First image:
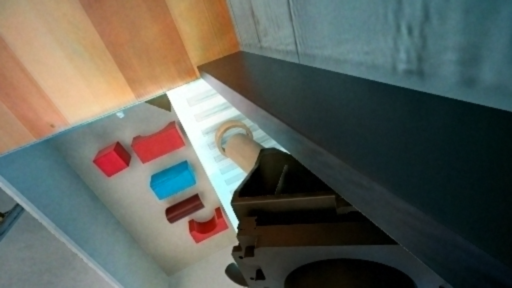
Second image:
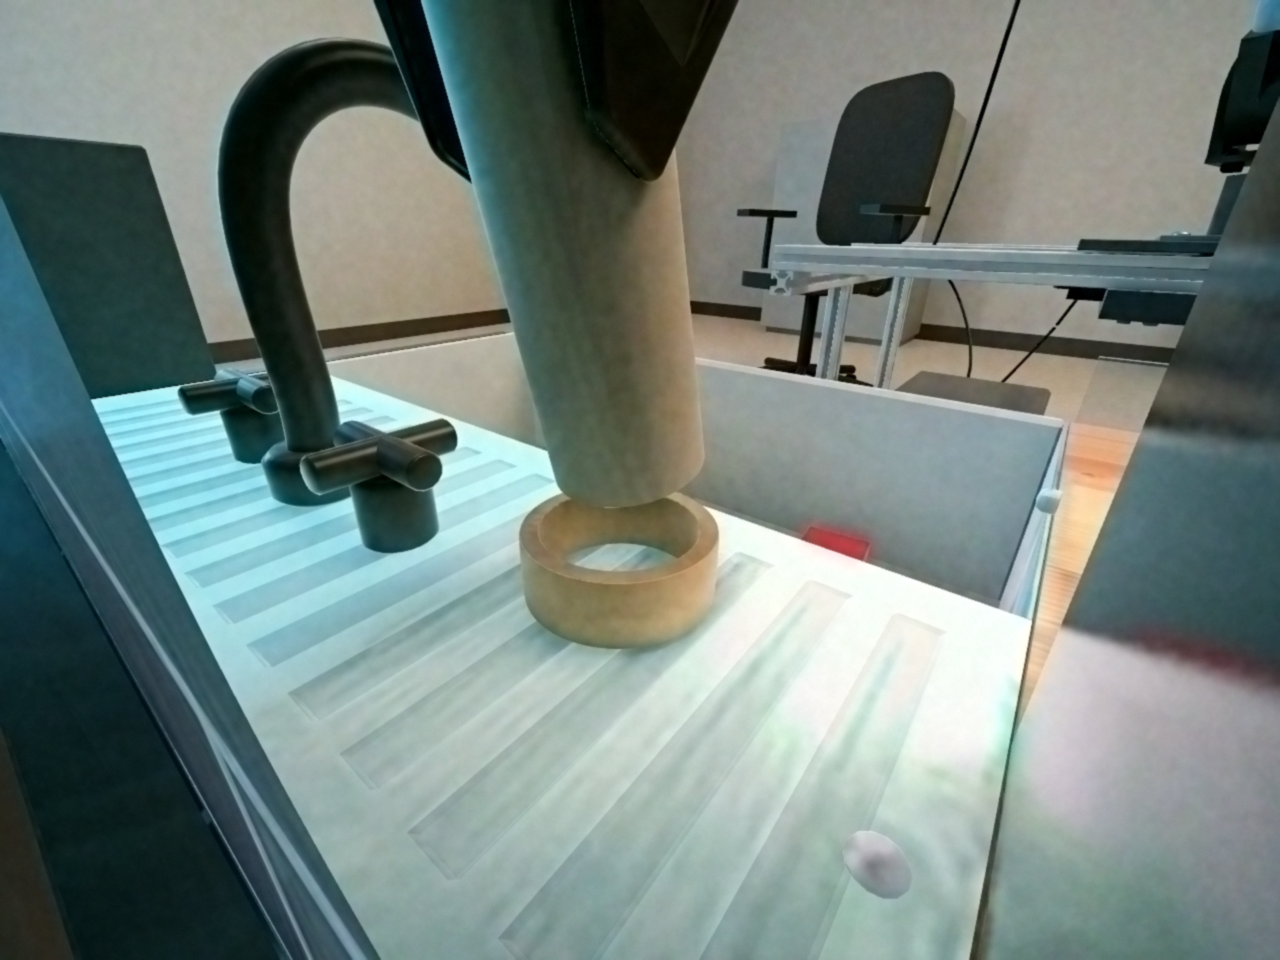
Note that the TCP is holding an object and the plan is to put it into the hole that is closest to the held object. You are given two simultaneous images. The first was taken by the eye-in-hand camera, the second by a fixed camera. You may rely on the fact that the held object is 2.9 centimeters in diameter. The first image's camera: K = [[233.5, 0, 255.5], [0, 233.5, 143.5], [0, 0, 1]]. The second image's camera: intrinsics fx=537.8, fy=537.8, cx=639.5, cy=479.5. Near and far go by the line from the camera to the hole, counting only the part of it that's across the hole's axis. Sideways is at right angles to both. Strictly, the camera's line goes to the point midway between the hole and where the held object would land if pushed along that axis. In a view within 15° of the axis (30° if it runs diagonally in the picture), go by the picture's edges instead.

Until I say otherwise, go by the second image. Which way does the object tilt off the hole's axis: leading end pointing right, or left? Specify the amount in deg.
right, 9°
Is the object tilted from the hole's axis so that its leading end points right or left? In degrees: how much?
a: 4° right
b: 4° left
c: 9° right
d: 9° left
c
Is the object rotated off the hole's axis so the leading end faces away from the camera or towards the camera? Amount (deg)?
away, 8°
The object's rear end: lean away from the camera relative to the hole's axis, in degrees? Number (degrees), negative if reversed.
-8
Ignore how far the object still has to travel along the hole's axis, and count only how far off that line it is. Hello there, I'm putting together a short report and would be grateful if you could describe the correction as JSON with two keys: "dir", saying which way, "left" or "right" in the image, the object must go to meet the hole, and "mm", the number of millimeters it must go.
{"dir": "left", "mm": 1.9}
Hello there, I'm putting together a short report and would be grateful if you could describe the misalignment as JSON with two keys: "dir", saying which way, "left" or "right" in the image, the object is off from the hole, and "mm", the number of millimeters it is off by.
{"dir": "right", "mm": 1.9}
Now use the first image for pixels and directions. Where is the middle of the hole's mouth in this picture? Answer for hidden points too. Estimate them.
x=235, y=142
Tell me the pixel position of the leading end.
x=237, y=146
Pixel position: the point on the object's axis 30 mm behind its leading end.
x=252, y=157
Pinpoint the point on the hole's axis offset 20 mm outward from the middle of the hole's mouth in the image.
x=240, y=150
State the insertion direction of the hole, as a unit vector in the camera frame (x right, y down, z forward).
[-0.32, -0.41, 0.85]
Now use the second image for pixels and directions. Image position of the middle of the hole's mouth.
x=619, y=524
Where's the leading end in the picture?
x=629, y=463
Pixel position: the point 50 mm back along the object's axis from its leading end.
x=574, y=169
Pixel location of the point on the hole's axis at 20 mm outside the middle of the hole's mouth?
x=619, y=432
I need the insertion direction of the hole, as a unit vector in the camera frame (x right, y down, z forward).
[-0.01, 0.91, 0.42]
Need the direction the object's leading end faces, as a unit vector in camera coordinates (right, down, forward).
[0.15, 0.83, 0.54]
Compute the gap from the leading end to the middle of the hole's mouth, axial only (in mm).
13.8 mm
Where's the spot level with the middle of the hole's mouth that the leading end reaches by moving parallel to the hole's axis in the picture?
x=629, y=525
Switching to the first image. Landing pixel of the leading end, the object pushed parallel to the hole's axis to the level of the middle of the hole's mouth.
x=234, y=141
